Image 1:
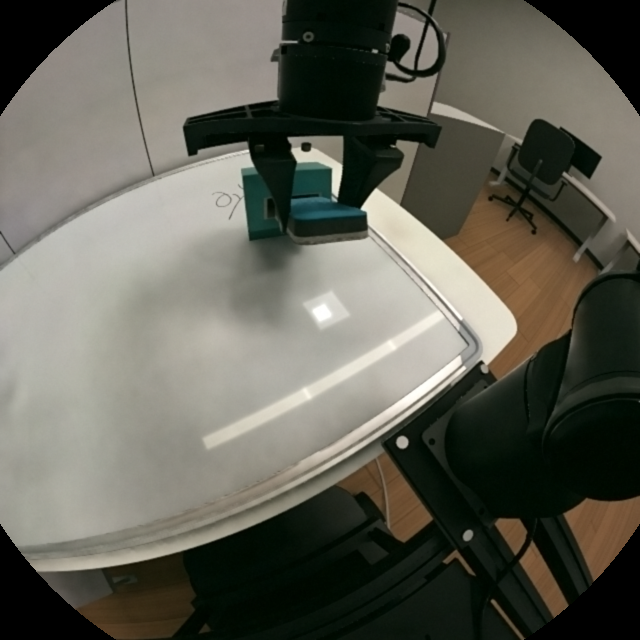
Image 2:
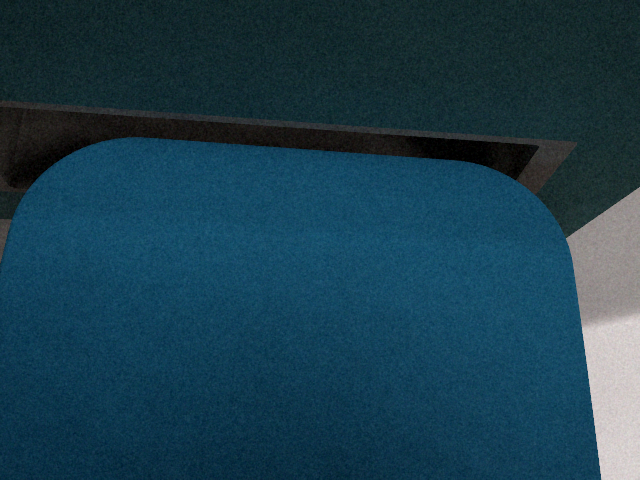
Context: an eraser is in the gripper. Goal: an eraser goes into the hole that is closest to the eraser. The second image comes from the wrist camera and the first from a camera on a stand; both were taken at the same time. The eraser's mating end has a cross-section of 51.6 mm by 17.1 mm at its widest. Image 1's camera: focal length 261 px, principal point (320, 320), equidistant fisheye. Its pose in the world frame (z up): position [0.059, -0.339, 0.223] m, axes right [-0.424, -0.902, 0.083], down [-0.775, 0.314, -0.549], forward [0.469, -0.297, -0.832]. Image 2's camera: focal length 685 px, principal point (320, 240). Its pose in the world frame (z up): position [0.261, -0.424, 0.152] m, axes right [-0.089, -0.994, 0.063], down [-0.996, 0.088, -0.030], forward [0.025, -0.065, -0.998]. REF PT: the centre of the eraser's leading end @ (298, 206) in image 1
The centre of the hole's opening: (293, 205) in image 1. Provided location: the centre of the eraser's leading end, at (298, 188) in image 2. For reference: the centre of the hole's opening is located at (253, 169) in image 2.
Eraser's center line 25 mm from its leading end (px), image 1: (304, 210)
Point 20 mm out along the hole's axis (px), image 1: (298, 211)
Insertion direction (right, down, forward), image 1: [-0.30, -0.64, 0.71]
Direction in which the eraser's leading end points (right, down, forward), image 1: [-0.29, -0.51, 0.81]
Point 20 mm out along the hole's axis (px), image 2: (239, 369)
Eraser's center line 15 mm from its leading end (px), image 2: (290, 325)
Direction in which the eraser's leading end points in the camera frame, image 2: [0.03, -0.90, 0.44]
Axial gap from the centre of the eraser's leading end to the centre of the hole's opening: 0.9 mm
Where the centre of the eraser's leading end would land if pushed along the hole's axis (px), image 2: (298, 180)
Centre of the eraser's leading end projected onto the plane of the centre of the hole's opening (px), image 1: (298, 206)

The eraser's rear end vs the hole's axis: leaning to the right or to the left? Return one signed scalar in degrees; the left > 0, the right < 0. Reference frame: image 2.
0

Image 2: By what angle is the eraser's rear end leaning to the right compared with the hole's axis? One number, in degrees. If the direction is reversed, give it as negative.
0

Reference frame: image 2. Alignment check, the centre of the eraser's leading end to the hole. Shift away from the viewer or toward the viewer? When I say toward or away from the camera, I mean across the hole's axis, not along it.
Toward

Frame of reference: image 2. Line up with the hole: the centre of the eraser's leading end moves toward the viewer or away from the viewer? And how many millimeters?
2.0 mm toward

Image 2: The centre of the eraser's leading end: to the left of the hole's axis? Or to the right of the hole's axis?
Right

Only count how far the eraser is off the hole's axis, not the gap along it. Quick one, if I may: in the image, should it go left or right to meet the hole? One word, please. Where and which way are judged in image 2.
left

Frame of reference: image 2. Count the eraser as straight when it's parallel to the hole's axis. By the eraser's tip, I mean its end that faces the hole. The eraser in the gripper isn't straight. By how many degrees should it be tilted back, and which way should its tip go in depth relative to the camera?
9°, tip toward the camera

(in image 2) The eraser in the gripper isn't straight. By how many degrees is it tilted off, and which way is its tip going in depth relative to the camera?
9°, tip away from the camera
